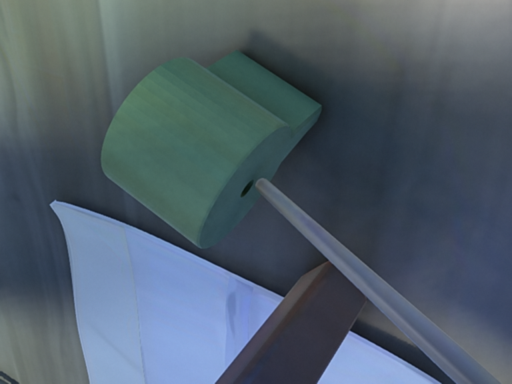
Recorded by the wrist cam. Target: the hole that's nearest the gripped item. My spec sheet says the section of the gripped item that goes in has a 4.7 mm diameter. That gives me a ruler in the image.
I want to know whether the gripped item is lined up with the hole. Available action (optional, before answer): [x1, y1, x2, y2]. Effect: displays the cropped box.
[190, 140, 320, 270]
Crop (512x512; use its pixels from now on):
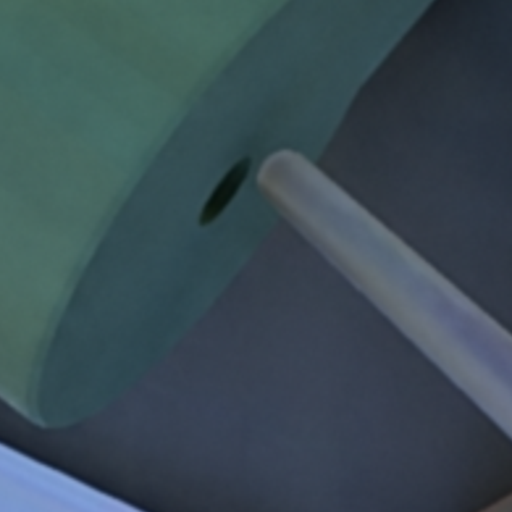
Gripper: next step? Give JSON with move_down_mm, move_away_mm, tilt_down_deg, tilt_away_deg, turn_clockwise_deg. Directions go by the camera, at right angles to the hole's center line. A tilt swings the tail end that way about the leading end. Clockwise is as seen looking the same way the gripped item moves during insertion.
{"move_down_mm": 3.5, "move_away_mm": 2.0, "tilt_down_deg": -7, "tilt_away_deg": 8, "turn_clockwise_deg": 0}
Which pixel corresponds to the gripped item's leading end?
(267, 162)
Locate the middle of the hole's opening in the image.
(225, 191)
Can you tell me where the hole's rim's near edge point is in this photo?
(216, 185)
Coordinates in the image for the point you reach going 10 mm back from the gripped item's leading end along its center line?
(366, 252)
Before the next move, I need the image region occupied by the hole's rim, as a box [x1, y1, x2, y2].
[198, 156, 251, 226]
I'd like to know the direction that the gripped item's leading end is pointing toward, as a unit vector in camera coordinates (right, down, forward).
[-0.69, -0.64, 0.35]
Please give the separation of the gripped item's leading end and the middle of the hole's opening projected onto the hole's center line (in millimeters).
1.7
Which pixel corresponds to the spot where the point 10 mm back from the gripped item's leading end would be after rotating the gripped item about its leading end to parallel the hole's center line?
(380, 242)
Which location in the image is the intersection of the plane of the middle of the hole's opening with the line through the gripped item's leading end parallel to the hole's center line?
(248, 148)
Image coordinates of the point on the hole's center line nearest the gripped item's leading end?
(244, 205)
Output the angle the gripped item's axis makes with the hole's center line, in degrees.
10.6
